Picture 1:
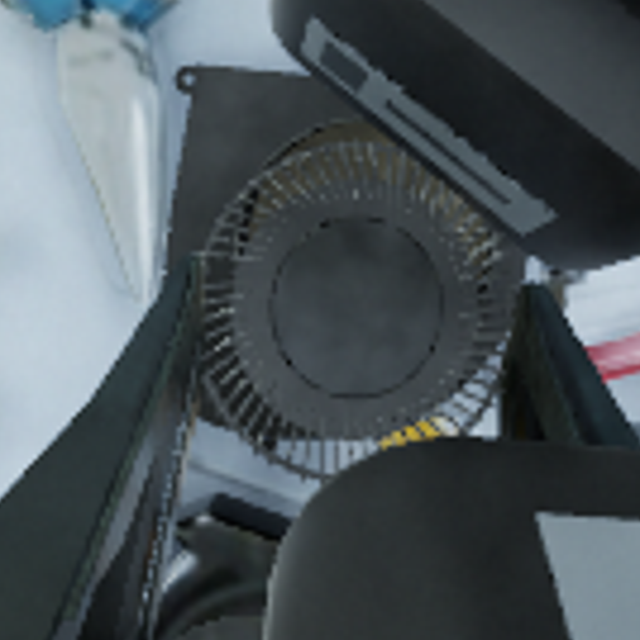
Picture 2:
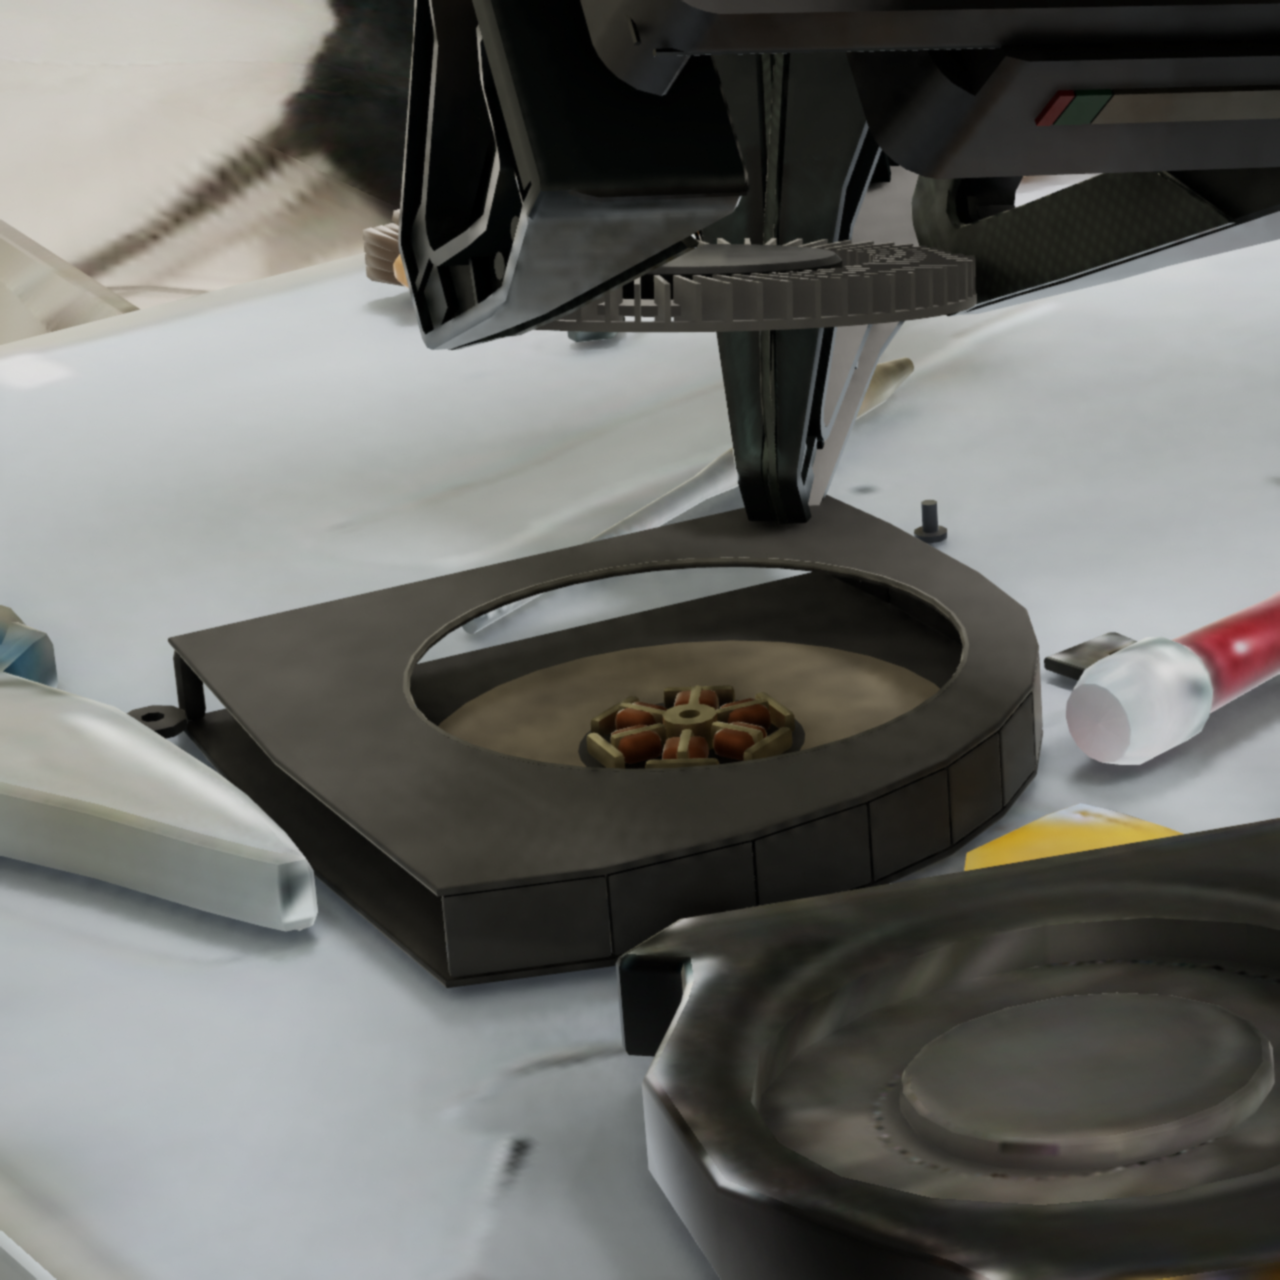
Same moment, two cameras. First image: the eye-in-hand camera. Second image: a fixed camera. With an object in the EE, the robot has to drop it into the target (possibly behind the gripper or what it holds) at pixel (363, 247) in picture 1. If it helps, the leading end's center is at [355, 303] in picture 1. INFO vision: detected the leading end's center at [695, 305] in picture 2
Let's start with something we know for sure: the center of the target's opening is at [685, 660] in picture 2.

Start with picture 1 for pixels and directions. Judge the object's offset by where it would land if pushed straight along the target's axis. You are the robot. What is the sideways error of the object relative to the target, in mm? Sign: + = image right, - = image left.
+2.6 mm
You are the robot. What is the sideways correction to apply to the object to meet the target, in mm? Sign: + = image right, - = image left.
-2.6 mm
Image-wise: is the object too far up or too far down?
Too far down
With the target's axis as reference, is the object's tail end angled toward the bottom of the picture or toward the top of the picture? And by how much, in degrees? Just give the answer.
Up, 9°
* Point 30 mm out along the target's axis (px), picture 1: [348, 272]
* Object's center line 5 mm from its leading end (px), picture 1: [357, 305]
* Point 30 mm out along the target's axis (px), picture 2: [666, 400]
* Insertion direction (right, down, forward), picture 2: [0.07, 0.93, 0.37]
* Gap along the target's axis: 40.9 mm
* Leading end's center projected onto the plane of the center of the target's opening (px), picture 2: [721, 663]
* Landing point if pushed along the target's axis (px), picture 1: [373, 261]
